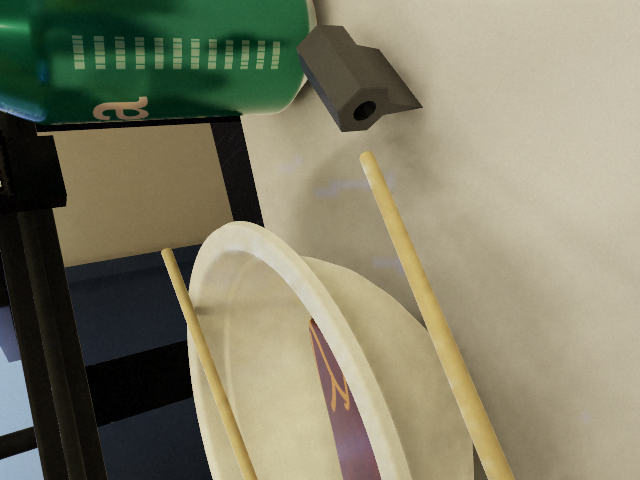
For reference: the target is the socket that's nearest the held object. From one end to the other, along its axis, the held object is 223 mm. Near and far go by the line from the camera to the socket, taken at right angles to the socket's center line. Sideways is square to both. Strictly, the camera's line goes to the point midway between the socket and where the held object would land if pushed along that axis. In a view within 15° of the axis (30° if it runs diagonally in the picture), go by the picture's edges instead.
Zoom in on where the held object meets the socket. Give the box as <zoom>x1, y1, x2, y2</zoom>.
<zoom>290, 60, 430, 200</zoom>
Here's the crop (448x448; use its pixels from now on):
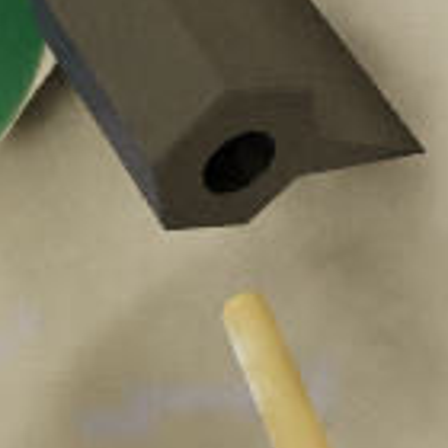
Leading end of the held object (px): [244, 307]
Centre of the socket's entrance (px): [239, 163]
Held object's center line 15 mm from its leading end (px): [289, 415]
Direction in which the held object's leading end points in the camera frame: [-0.21, -0.73, 0.65]
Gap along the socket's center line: 13 mm
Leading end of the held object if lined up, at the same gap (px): [303, 257]
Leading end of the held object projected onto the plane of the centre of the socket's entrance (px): [183, 213]
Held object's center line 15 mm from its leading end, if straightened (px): [321, 427]

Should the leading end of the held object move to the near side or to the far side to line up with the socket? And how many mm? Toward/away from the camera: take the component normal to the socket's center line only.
Near side, 2 mm

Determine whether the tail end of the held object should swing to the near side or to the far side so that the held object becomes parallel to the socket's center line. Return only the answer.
Far side

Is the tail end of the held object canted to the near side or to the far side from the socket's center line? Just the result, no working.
Near side

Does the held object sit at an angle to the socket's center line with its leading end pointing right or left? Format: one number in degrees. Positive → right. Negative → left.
6

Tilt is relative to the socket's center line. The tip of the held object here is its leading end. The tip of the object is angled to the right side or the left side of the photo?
It is angled to the right side.

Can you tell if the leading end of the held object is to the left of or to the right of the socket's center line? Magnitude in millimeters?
Left, 7 mm

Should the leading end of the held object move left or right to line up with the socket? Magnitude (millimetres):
Right, 7 mm
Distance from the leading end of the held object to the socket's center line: 7 mm
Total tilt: 17 degrees
